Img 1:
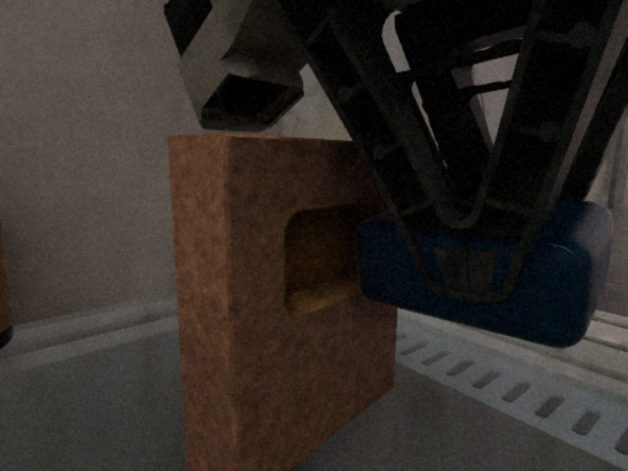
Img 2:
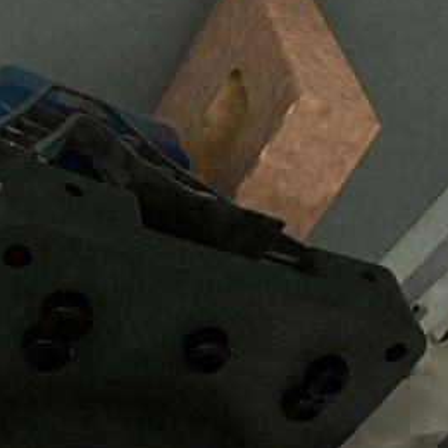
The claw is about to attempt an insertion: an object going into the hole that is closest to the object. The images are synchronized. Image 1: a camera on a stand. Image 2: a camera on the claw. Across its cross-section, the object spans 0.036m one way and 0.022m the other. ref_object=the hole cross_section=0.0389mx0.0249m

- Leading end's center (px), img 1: [386, 242]
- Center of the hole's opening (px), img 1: [339, 254]
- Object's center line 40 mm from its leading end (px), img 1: [546, 264]
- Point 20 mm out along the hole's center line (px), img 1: [410, 269]
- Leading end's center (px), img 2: [159, 206]
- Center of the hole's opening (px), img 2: [204, 151]
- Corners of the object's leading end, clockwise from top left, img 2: [183, 132], [197, 165], [134, 280], [125, 240]
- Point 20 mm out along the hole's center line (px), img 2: [127, 121]
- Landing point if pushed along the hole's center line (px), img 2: [169, 209]
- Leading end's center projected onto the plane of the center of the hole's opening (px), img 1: [378, 241]
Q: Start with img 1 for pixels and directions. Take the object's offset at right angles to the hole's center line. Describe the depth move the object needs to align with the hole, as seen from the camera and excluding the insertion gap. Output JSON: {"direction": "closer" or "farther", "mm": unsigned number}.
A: {"direction": "closer", "mm": 17.3}
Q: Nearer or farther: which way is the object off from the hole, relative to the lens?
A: Farther
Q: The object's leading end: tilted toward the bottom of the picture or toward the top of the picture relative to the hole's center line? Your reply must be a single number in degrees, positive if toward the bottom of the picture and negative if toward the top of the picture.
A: 1
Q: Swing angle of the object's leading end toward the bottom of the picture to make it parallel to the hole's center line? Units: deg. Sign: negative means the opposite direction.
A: -1
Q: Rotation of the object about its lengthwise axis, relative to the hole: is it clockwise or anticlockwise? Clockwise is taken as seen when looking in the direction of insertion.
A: Anticlockwise
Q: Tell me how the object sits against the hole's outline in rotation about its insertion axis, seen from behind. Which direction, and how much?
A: Counterclockwise, 9 degrees
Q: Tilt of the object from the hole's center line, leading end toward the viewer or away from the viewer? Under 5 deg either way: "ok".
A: ok
